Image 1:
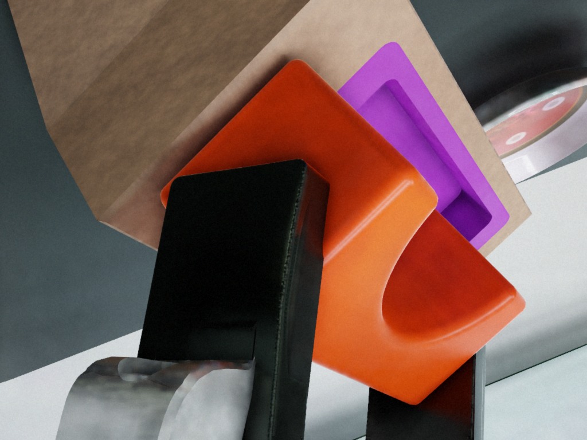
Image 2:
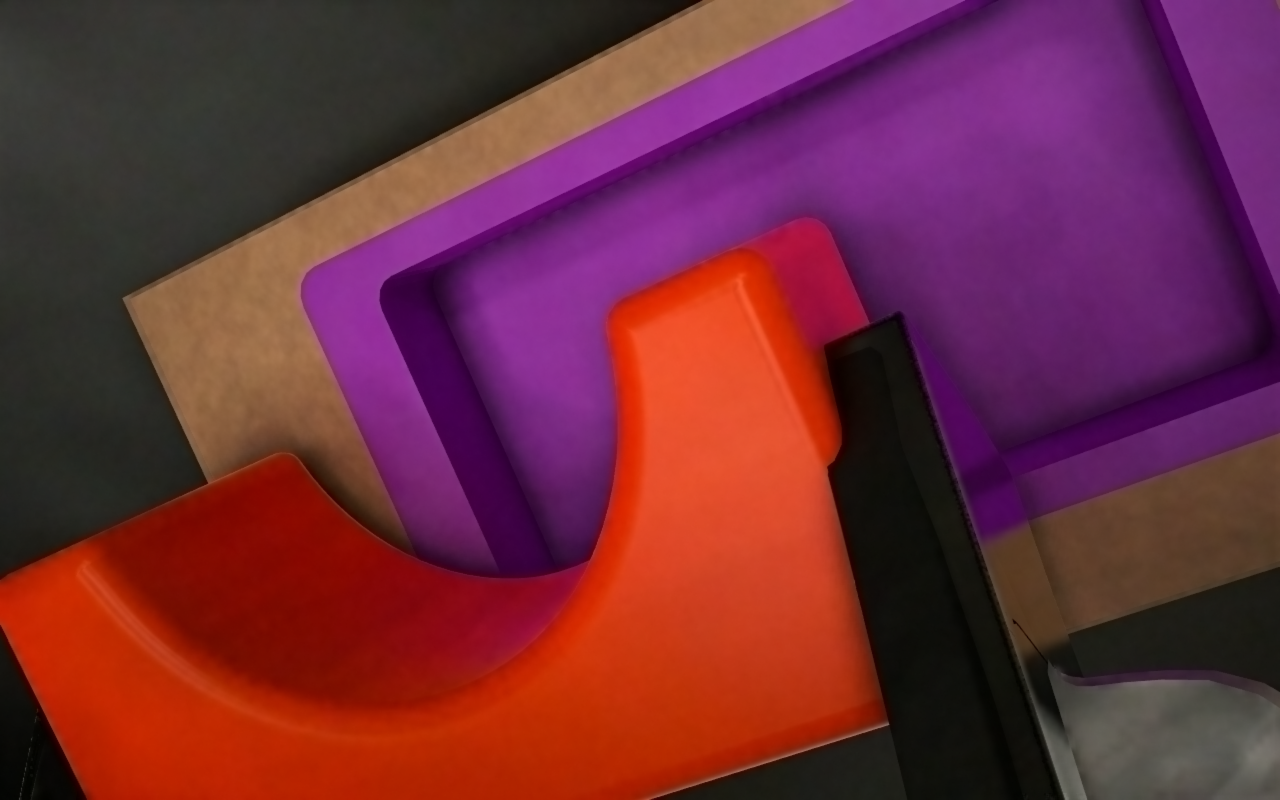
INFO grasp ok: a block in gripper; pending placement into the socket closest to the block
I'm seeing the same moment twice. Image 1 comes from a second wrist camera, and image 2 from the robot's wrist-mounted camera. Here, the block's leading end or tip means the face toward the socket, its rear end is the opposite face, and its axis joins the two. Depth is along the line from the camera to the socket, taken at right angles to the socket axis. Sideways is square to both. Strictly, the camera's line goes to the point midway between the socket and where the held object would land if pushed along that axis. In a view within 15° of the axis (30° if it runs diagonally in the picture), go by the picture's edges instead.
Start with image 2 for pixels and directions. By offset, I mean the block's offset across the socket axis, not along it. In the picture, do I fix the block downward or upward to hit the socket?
Fix it upward in the picture.
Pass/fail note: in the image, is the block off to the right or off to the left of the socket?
Off to the left
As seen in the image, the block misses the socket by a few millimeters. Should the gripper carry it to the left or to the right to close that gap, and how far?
To the right, 19.5 mm
